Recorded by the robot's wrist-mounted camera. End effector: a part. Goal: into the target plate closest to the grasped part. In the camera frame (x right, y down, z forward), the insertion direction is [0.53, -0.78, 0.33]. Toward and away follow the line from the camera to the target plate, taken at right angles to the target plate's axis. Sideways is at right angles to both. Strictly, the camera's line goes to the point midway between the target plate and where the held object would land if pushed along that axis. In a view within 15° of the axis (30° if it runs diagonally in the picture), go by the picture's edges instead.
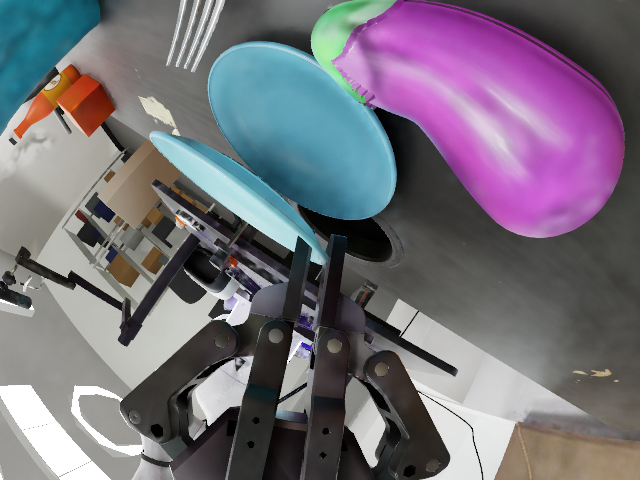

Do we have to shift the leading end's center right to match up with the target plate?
Yes
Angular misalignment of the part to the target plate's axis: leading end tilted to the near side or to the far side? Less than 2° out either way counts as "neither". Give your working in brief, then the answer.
Leading end at (249, 184)
10 mm back along its center line: (236, 201)
If it were straight, that would be at (235, 200)
The difference has a component of 1.0 px to the far side
At about 0.59 px/mm, that's 1.0 / 0.59 = 1.7 mm
Its back end leans asin(1.7 / 10) = 10° that way, so its leading end points to the near side
Answer: Near side
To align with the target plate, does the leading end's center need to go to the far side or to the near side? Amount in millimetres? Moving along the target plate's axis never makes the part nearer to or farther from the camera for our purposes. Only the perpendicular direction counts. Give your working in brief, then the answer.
Leading end at (249, 184), target plate at (287, 144)
Gap along the axis ≈ 20.1 mm
Pushed straight in, it lands at (275, 155)
Its miss has a component of 16.3 px to the far side
Scale that way ≈ 1.05 px/mm
Offset = 16.3 / 1.05 = 15.5 mm
Answer: Near side, 15.5 mm
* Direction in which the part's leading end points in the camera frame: [0.54, -0.82, 0.16]
